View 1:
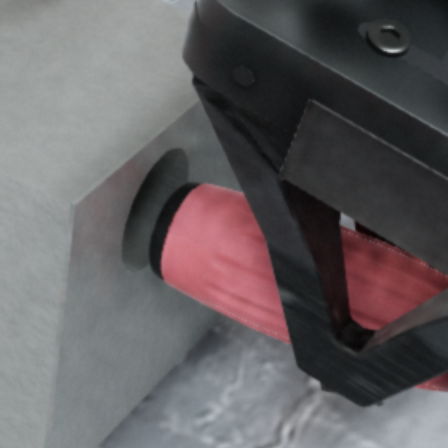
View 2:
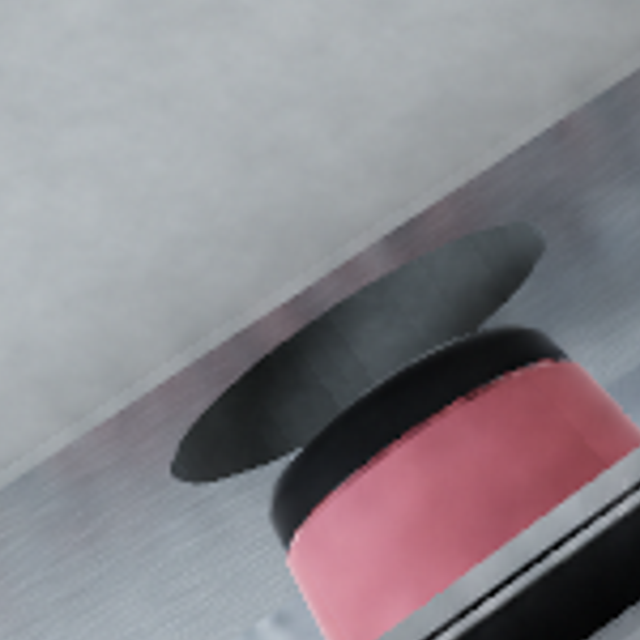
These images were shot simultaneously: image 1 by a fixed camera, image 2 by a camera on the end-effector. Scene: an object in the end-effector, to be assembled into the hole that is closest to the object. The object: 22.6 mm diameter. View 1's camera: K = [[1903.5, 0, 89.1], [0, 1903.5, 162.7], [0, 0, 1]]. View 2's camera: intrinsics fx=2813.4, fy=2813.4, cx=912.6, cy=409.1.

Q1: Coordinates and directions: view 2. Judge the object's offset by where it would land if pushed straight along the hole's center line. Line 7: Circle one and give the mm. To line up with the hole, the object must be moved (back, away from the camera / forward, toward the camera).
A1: Forward, toward the camera, 2 mm

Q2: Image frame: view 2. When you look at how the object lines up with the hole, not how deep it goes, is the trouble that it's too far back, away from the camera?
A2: Yes

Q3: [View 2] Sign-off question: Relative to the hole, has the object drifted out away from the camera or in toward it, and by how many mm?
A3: Out away from the camera, 2 mm
